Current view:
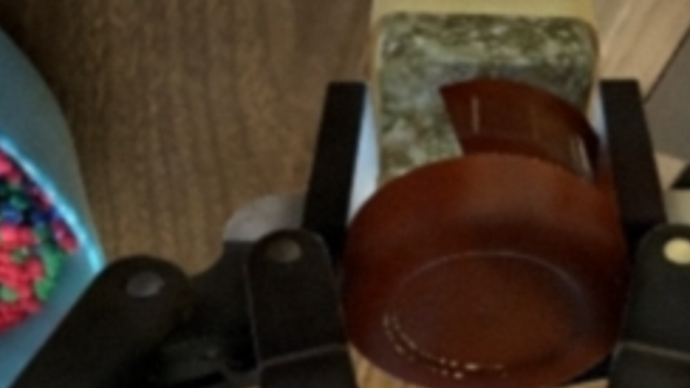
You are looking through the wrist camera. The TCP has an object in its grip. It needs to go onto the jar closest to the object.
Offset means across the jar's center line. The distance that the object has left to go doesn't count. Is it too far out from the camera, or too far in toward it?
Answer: Too far in toward the camera, 4.4 mm.
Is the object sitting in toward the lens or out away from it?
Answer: in
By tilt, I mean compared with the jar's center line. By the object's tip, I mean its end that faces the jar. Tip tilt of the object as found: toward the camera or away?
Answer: As found, the tip is tilted 3.2° toward the camera.
